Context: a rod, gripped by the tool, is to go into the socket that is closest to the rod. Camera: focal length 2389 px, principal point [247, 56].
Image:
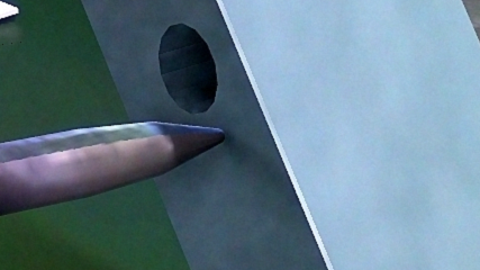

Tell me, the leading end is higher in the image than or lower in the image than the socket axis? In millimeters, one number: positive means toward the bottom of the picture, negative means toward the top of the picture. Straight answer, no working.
9.6
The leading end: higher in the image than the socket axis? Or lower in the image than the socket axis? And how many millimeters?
lower, 9.6 mm
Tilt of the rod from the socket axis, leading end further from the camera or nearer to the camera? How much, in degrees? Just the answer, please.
further, 9 degrees
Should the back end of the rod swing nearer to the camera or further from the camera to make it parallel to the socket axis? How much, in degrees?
further, 9 degrees
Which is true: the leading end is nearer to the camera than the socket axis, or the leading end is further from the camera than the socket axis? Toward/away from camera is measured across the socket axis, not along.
nearer
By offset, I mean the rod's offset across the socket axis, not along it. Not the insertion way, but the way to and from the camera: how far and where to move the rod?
3.1 mm farther from the camera
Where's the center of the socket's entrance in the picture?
[187, 69]
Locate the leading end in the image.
[219, 135]
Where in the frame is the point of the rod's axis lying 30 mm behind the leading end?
[46, 170]
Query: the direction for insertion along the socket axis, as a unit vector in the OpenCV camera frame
[0.77, -0.23, 0.60]
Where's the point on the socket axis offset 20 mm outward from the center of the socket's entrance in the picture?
[63, 105]
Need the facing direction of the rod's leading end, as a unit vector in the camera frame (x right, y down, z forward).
[0.69, -0.12, 0.71]
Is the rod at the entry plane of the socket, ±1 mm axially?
yes
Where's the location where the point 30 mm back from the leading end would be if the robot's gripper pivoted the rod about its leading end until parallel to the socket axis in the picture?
[30, 196]
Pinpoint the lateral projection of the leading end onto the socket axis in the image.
[184, 70]
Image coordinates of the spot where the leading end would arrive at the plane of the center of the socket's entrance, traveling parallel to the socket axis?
[222, 135]
